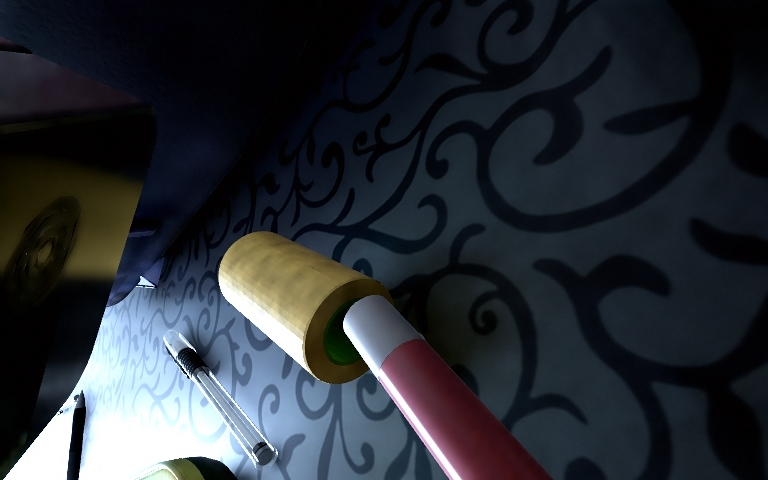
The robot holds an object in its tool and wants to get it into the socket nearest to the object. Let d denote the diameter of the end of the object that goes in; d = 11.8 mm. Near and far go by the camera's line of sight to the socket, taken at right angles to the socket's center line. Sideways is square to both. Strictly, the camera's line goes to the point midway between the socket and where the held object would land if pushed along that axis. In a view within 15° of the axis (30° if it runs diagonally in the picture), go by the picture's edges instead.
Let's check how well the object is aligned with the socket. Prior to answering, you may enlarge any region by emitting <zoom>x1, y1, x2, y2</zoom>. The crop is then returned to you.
<zoom>210, 70, 620, 480</zoom>
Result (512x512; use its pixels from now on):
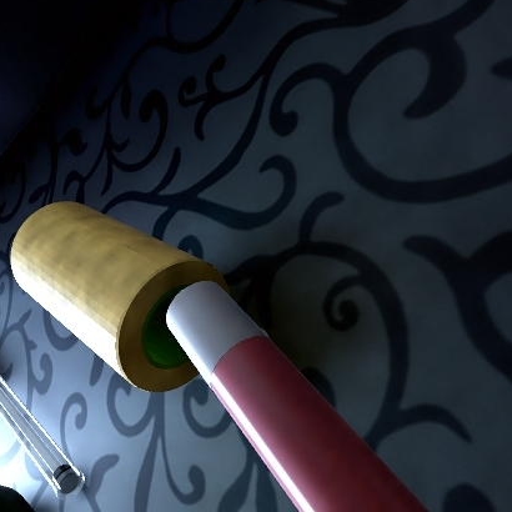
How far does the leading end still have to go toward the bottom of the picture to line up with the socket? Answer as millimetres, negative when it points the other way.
4.7
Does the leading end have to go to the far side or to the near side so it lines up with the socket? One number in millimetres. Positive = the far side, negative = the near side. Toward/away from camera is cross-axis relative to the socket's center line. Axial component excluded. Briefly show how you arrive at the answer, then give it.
Leading end at [193, 305], socket at [179, 327]
Gap along the axis ≈ 10.4 mm
Pushed straight in, it lands at [159, 285]
Its miss has a component of 38.8 px to the near side
Scale that way ≈ 3.87 px/mm
Offset = 38.8 / 3.87 = 10.0 mm
So: 10.0
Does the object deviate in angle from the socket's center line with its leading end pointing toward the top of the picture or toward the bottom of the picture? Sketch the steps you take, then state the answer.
Leading end at [193, 305]
30 mm back along its center line: [302, 439]
If it were straight, that would be at [333, 386]
The difference has a component of 61.5 px toward the bottom of the picture
At about 7.88 px/mm, that's 61.5 / 7.88 = 7.8 mm
Its tail end leans asin(7.8 / 30) = 15° that way, so its leading end points toward the top of the picture
So: up
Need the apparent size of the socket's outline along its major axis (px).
81 px
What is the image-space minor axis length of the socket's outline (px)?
56 px
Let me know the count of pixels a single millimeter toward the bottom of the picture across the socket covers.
5.2
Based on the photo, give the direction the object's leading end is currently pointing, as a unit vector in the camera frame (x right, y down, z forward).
[-0.51, -0.45, 0.73]
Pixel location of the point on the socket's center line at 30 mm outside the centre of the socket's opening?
[293, 401]
